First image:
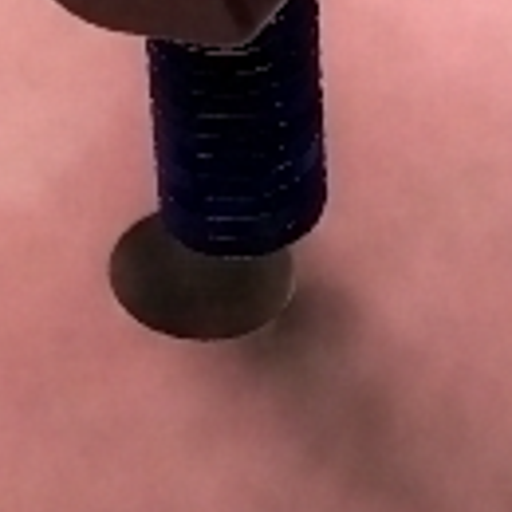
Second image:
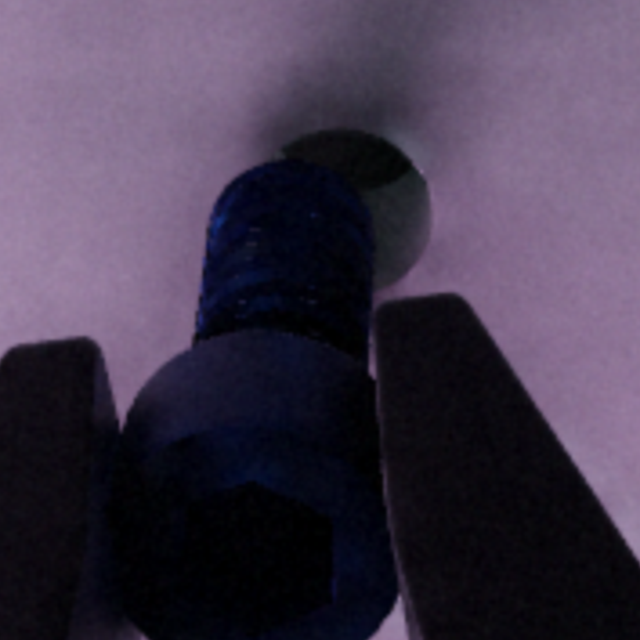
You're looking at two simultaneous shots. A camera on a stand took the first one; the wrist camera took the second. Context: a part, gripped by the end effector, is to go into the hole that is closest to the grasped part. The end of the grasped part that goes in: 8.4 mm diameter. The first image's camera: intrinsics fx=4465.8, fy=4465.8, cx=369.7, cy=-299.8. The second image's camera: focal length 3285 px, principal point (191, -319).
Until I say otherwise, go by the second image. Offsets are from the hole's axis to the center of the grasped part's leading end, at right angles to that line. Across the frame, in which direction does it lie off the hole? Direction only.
left
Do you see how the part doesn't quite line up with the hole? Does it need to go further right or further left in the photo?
It needs to go further right.
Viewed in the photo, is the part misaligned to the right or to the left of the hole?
Left
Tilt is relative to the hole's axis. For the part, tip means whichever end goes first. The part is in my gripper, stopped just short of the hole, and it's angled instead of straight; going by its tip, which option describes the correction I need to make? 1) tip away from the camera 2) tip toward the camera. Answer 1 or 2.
1
